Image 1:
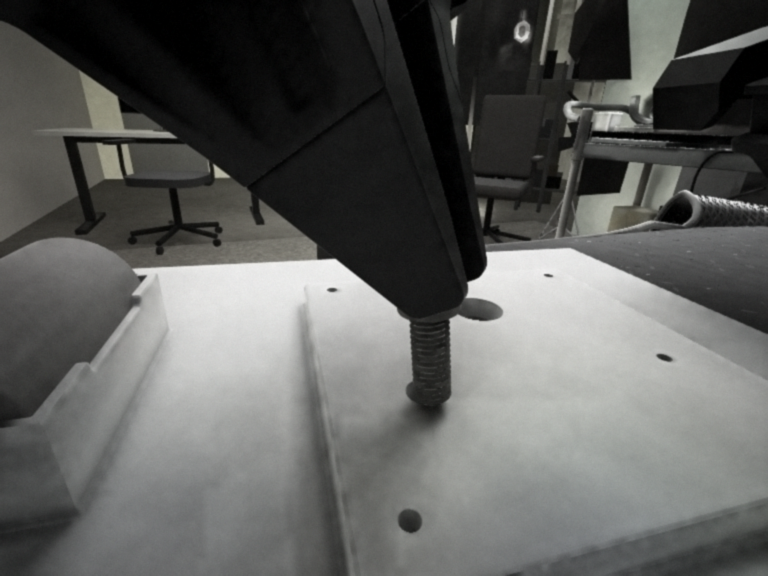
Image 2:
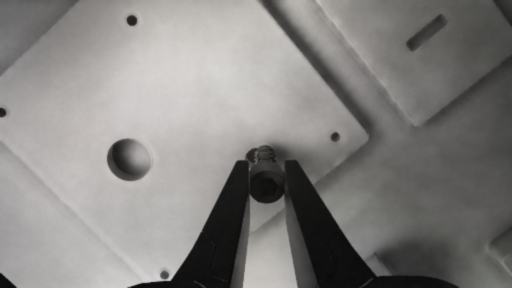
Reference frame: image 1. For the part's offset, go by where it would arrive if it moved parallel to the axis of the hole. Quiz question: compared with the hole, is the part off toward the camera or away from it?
Toward it
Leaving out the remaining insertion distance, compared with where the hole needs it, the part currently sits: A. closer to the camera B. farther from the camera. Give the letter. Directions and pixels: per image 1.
A
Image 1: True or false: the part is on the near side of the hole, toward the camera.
True
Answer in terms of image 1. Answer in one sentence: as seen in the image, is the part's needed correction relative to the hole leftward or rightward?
Its needed correction is leftward.
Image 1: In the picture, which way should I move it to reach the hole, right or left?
left
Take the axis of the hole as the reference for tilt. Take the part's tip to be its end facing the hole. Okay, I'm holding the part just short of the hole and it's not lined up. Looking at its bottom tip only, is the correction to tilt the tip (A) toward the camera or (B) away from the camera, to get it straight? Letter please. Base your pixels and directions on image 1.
B
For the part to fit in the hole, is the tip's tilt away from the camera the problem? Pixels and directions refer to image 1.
No
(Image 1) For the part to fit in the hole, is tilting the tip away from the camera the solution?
Yes
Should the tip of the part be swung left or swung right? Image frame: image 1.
It should be swung left.
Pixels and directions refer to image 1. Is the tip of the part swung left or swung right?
It's swung right.
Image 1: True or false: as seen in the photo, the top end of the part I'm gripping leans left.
True
